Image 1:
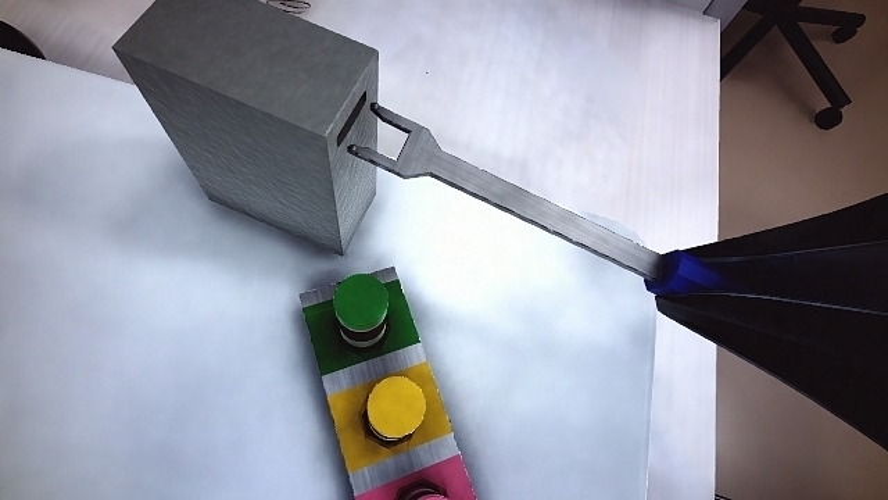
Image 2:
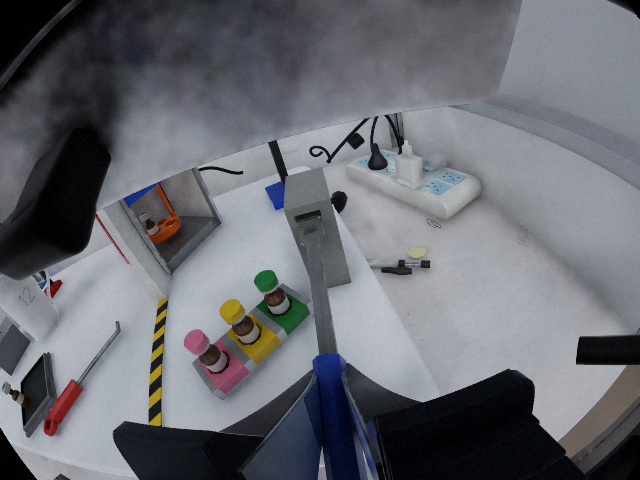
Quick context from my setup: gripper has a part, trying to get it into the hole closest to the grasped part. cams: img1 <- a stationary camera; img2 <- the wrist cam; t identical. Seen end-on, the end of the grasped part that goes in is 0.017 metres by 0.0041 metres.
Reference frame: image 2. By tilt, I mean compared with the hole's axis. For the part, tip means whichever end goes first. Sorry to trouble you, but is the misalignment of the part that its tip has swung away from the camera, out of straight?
No
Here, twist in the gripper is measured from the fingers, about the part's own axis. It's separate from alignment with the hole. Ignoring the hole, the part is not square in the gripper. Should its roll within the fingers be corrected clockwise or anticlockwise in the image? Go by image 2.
Clockwise
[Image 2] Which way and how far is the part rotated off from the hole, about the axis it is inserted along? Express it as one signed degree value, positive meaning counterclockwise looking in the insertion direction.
+9°
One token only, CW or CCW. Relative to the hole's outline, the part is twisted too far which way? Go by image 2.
CCW
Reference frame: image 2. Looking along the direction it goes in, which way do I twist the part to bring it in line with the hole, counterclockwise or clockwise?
Twist it 9° clockwise.
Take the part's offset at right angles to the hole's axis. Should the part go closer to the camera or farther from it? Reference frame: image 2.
Closer
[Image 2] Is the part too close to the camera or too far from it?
Too far
